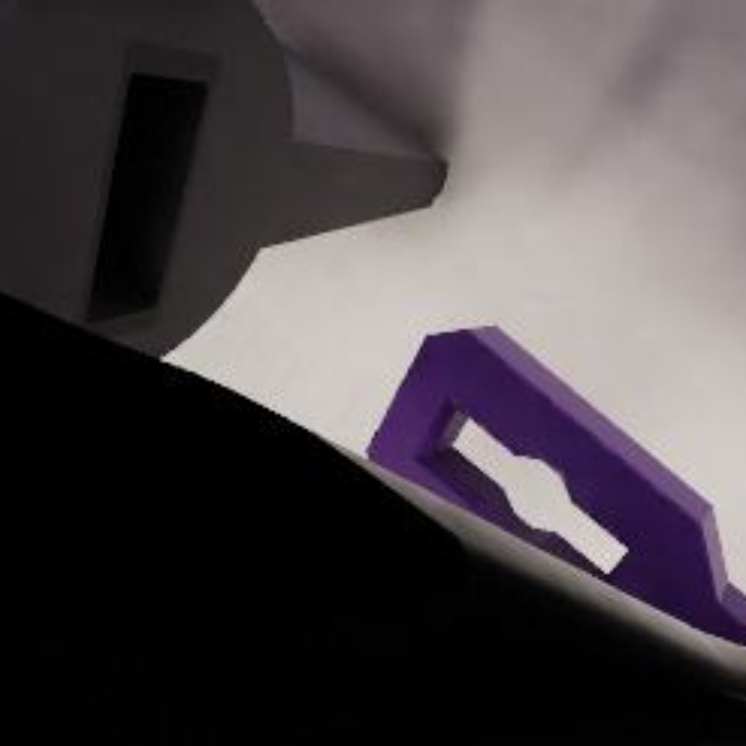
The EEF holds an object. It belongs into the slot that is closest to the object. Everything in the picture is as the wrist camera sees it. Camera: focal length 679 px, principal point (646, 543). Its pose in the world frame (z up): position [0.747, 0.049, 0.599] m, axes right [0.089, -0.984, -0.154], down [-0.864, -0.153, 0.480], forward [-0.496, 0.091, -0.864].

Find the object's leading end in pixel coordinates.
(411, 391)
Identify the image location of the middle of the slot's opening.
(145, 207)
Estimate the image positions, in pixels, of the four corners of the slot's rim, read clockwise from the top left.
(130, 71), (209, 83), (156, 308), (84, 324)
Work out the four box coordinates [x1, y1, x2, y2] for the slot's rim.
[84, 71, 209, 324]
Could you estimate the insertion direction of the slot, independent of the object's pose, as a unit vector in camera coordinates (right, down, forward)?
[-0.82, -0.55, -0.16]
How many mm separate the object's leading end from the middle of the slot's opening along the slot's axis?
26 mm
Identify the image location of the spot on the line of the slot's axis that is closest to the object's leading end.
(405, 380)
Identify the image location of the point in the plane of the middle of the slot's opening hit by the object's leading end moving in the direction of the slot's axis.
(167, 229)
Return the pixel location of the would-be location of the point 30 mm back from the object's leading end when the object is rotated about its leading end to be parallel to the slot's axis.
(660, 557)
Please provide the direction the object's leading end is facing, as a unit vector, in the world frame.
[0.49, 0.85, -0.18]
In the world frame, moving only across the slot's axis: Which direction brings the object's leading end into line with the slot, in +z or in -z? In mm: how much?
+z, 3 mm
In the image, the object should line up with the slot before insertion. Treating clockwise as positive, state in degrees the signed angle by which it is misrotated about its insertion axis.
+2.2°
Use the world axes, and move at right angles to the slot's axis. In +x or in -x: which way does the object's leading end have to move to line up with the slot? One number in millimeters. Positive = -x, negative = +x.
-2
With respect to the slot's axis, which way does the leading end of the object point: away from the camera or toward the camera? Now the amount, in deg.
away, 8.7°
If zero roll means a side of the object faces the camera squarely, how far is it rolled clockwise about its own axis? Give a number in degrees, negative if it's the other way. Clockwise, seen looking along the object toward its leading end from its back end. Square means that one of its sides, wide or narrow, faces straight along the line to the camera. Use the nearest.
-29.1
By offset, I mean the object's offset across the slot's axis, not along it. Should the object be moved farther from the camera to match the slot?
No
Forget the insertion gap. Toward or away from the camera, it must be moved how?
Toward the camera
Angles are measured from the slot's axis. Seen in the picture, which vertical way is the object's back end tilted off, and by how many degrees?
Down, 6.1°
